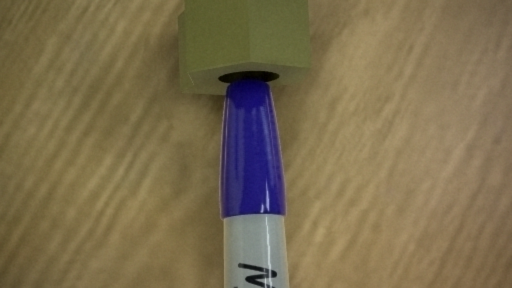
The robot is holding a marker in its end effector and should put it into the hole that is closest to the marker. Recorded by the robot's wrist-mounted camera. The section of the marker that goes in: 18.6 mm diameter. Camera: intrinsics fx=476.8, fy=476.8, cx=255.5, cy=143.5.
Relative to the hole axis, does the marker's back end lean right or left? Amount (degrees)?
0 deg

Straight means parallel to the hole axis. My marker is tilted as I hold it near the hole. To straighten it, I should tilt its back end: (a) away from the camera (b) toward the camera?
a

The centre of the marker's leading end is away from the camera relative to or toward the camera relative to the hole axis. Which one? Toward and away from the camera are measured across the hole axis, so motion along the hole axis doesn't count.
Away

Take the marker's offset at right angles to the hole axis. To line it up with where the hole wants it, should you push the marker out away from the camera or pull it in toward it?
Pull in
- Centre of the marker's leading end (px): (248, 88)
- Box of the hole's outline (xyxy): [217, 70, 279, 84]
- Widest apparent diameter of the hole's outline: 62 px
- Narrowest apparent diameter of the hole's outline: 13 px
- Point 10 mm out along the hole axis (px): (250, 107)
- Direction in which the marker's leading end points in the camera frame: [-0.04, -0.96, 0.28]
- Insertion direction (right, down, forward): [-0.05, -1.00, 0.07]
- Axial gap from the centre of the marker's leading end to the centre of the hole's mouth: 2.8 mm
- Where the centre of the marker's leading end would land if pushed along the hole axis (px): (247, 80)
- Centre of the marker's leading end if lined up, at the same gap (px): (249, 86)
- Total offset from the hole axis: 4.2 mm
